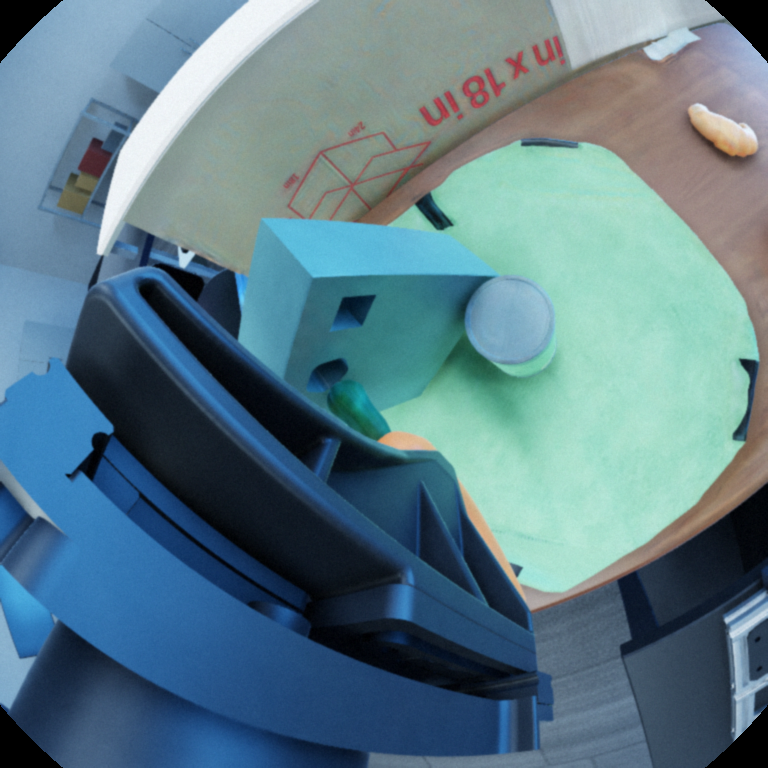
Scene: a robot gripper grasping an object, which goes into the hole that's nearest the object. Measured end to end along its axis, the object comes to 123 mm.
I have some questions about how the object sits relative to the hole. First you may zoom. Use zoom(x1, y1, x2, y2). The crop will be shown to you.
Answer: zoom(270, 300, 410, 440)
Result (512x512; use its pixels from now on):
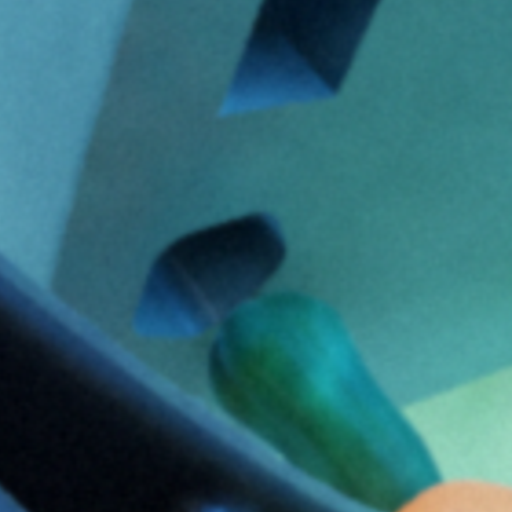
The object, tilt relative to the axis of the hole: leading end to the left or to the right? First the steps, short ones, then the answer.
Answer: Leading end at (243, 317)
20 mm back along its center line: (348, 446)
If it were straight, that would be at (338, 447)
The difference has a component of 8.1 px to the right
At about 8.95 px/mm, that's 8.1 / 8.95 = 0.9 mm
Its rear end leans asin(0.9 / 20) = 3° that way, so its leading end points to the left
So: Left
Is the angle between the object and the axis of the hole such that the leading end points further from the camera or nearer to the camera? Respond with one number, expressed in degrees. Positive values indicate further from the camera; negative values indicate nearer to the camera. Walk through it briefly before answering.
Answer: If it were straight, the object would be seen about 63° from end-on
It's seen about 68° from end-on
Its rear end leans 68 - 63 = 5° further from the camera, so its leading end points nearer to the camera
So: -5
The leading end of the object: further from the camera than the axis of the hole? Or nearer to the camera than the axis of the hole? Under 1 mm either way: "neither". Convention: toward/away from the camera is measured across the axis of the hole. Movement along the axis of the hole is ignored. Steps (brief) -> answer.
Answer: Leading end at (243, 317), hole at (210, 277)
Gap along the axis ≈ 3.2 mm
Pushed straight in, it lands at (229, 298)
Its miss has a component of 28.1 px further from the camera
Scale that way ≈ 4.19 px/mm
Offset = 28.1 / 4.19 = 6.7 mm
So: Further
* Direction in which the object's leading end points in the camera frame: [-0.63, -0.72, 0.29]
